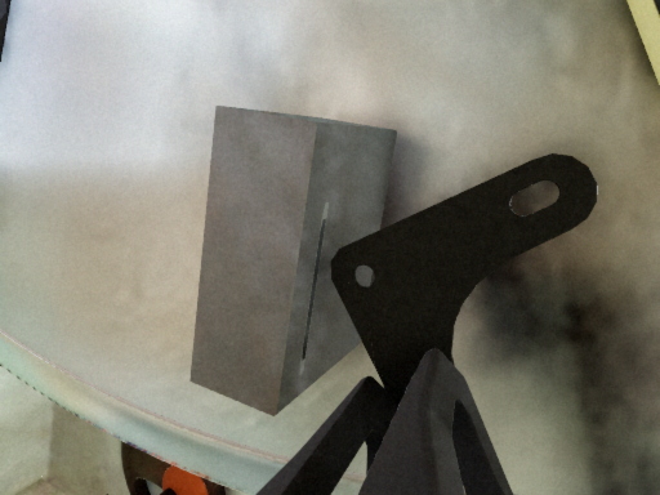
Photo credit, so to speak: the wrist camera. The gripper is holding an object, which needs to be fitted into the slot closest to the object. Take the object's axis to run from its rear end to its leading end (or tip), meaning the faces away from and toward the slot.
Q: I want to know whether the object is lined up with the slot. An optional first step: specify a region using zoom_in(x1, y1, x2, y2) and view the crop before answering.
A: zoom_in(170, 70, 540, 440)
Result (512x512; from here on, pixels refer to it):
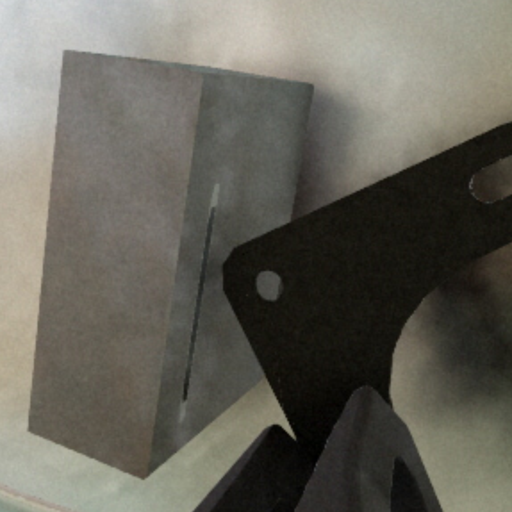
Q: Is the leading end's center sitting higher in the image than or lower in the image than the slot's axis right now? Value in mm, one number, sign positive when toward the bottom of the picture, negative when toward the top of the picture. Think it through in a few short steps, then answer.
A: Leading end at (222, 265), slot at (197, 308)
Gap along the axis ≈ 5.1 mm
Pushed straight in, it lands at (201, 259)
Its miss has a component of 47.5 px toward the top of the picture
Scale that way ≈ 4.57 px/mm
Offset = 47.5 / 4.57 = 10.4 mm
Answer: -10.4
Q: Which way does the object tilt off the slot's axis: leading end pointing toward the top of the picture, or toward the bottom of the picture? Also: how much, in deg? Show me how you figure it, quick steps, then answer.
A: Leading end at (222, 265)
50 mm back along its center line: (448, 364)
If it were straight, that would be at (460, 331)
The difference has a component of 34.8 px toward the bottom of the picture
At about 5.35 px/mm, that's 34.8 / 5.35 = 6.5 mm
Its rear end leans asin(6.5 / 50) = 7° that way, so its leading end points toward the top of the picture
Answer: 7° up
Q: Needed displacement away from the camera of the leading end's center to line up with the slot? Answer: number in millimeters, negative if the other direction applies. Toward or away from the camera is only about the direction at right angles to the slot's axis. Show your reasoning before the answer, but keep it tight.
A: Leading end at (222, 265), slot at (197, 308)
Gap along the axis ≈ 5.1 mm
Pushed straight in, it lands at (201, 259)
Its miss has a component of 10.2 px nearer to the camera
Scale that way ≈ 1.82 px/mm
Offset = 10.2 / 1.82 = 5.6 mm
Answer: 5.6
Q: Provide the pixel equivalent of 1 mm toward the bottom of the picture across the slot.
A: 4.5
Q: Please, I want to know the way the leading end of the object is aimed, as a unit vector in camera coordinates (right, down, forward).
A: [-0.85, -0.36, 0.39]
